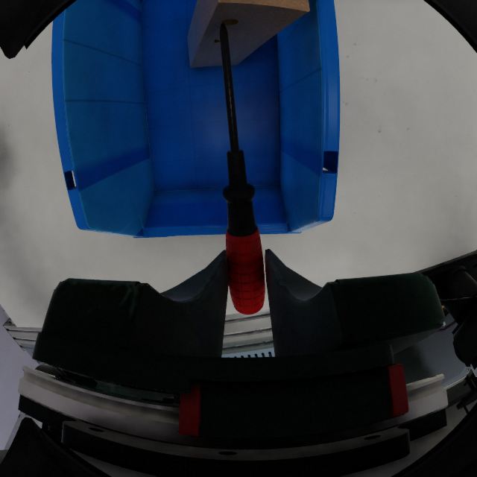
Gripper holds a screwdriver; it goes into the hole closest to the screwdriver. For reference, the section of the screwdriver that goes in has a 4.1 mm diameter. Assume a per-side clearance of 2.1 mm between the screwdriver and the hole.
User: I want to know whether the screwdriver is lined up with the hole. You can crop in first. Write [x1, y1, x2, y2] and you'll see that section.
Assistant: [150, 0, 250, 100]
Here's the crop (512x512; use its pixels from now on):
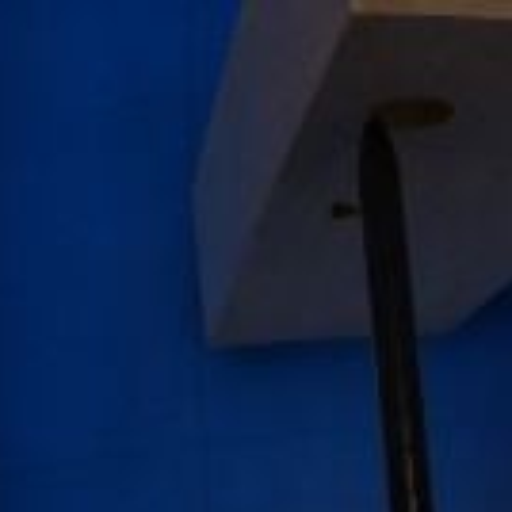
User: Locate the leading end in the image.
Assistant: [373, 120]
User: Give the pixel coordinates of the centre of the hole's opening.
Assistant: [409, 114]
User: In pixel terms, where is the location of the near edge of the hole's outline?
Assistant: [408, 97]
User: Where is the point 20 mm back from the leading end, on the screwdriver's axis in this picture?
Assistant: [392, 312]
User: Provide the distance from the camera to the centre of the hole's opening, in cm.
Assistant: 13.3 cm
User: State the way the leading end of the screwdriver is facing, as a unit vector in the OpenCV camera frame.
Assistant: [-0.09, -0.87, -0.48]
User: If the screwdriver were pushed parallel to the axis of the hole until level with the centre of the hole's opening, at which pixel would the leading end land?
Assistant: [371, 101]
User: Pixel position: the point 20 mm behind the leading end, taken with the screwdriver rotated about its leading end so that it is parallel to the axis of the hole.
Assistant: [391, 310]
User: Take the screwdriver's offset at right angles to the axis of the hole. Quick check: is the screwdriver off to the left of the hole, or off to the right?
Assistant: It's off to the left.
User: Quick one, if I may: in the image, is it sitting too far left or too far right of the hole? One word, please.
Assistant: left
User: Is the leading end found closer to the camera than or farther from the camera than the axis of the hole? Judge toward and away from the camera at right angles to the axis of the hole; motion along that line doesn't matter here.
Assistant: closer
